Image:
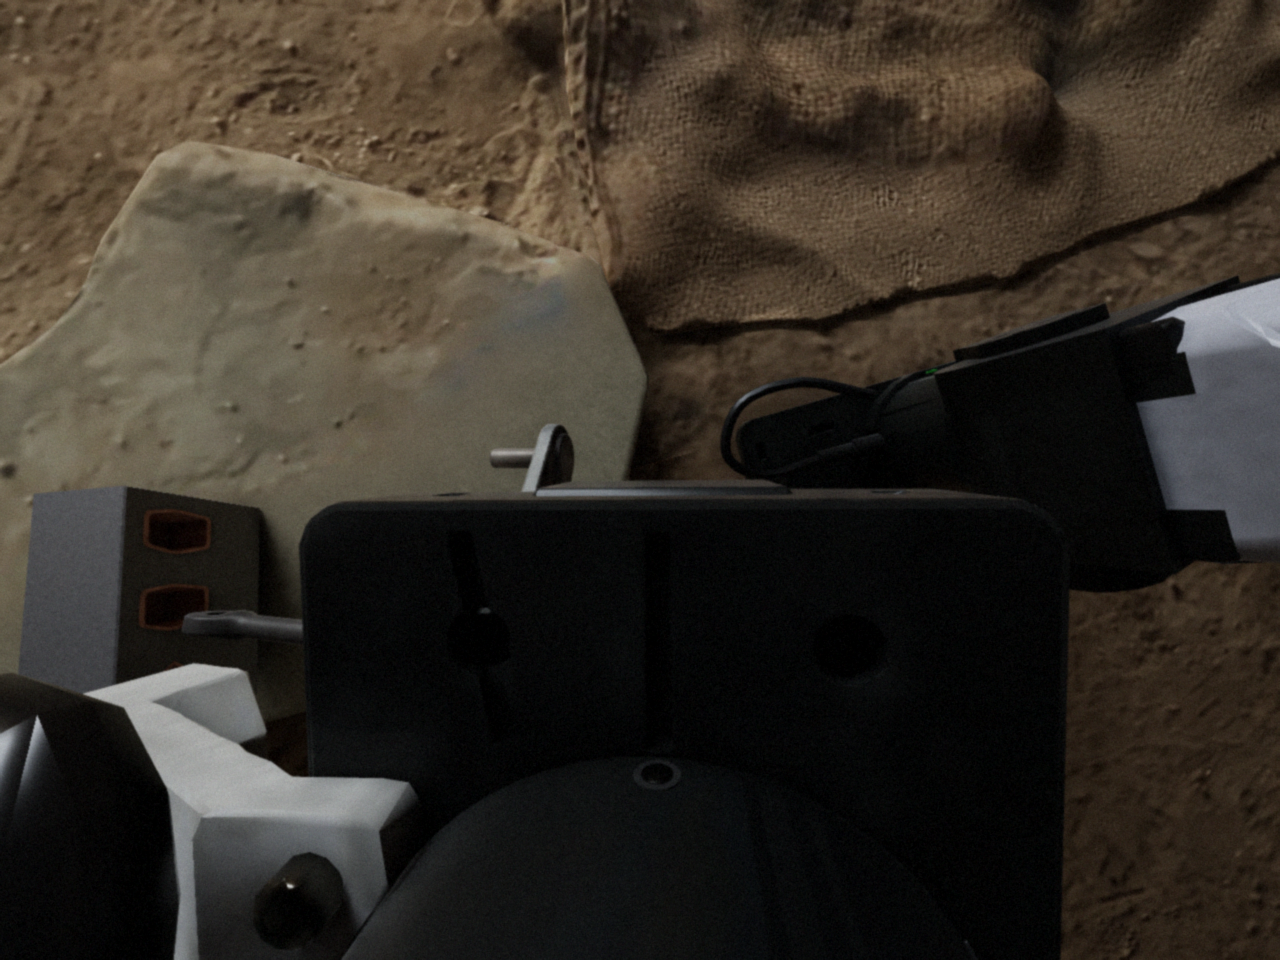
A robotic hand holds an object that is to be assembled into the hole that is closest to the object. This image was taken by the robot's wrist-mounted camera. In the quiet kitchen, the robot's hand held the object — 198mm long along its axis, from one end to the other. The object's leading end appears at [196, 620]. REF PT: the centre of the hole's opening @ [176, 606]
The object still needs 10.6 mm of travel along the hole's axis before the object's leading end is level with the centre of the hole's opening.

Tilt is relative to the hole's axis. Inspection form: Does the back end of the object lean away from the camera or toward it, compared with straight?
The back end leans 13° toward the camera.
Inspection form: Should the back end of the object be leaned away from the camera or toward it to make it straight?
The back end should be leaned 13° away from the camera.
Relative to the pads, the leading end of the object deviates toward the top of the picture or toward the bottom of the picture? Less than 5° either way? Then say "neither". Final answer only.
neither
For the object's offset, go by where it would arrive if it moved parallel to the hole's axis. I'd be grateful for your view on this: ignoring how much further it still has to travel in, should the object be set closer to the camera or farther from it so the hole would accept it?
farther
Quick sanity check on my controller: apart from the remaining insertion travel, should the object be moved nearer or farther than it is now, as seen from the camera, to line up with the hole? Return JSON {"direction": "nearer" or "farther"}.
{"direction": "farther"}
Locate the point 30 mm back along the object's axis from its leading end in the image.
[276, 625]
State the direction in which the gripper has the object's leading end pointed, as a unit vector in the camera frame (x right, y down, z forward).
[-0.99, -0.01, 0.17]
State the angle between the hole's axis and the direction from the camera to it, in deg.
52°
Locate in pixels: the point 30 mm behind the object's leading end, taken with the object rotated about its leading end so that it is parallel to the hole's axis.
[292, 610]
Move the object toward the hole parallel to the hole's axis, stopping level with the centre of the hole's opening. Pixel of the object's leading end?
[162, 624]
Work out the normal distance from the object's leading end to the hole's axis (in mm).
7.6 mm
